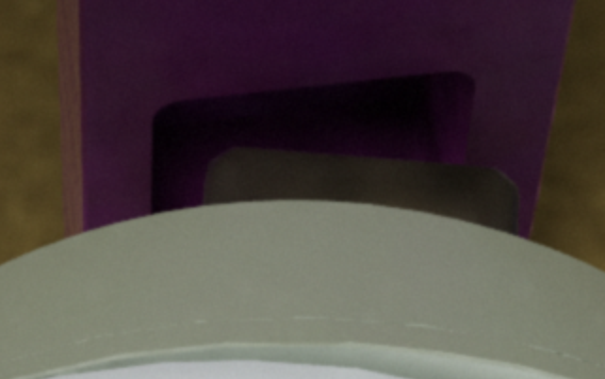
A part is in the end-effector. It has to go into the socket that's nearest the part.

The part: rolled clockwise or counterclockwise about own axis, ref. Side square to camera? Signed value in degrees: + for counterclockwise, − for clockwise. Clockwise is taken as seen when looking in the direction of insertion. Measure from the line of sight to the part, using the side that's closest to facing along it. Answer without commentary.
-2
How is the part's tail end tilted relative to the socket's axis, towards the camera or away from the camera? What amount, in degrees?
4° towards
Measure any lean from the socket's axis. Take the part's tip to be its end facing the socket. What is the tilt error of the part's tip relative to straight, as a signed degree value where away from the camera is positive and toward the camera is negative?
+4°
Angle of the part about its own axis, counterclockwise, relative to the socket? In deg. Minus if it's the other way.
-1
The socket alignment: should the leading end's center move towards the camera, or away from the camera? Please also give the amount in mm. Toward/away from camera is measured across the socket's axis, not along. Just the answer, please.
0.8 mm away
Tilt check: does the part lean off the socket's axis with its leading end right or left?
right
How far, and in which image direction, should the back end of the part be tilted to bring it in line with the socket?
12° to the right
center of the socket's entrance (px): [308, 174]
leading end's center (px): [355, 231]
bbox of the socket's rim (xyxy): [150, 68, 478, 274]
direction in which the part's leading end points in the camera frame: [0.06, -0.84, 0.54]
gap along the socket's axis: 9.1 mm
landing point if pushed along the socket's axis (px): [342, 164]
